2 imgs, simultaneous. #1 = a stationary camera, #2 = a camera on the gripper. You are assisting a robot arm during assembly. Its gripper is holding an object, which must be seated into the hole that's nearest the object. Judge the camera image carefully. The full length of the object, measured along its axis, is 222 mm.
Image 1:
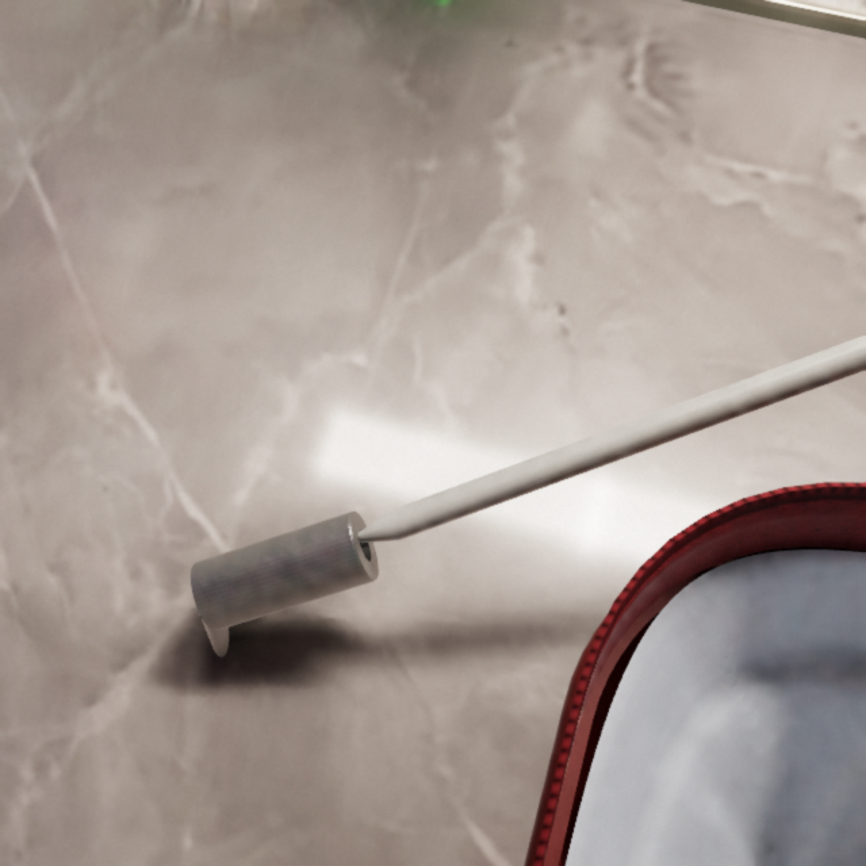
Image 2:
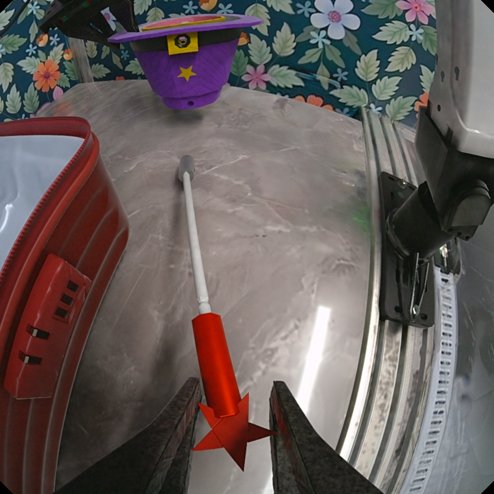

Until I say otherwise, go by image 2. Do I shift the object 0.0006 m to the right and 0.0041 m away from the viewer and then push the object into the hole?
Not yet. Swing the object's back end 3 degrees to the left, pivoting on its leading end. Then make that move, and guide it straight in.

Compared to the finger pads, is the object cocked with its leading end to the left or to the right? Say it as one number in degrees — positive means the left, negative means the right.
+17
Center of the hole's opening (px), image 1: x=364, y=545
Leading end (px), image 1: x=358, y=538
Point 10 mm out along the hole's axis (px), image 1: x=409, y=531
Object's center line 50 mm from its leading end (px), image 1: x=587, y=454
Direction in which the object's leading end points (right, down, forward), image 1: [-0.93, 0.35, 0.13]
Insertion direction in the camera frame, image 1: [-0.93, 0.31, 0.18]
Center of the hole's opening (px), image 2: x=186, y=175
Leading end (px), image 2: x=185, y=172
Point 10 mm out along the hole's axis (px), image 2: x=186, y=180
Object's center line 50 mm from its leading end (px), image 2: x=188, y=201
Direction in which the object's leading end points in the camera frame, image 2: [-0.25, -0.70, 0.67]
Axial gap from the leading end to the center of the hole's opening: 0.0001 m
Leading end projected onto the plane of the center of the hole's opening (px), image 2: x=185, y=172
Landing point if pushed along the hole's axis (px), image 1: x=357, y=538

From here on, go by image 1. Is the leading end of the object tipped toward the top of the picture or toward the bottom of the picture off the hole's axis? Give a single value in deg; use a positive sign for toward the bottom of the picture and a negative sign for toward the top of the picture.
+2
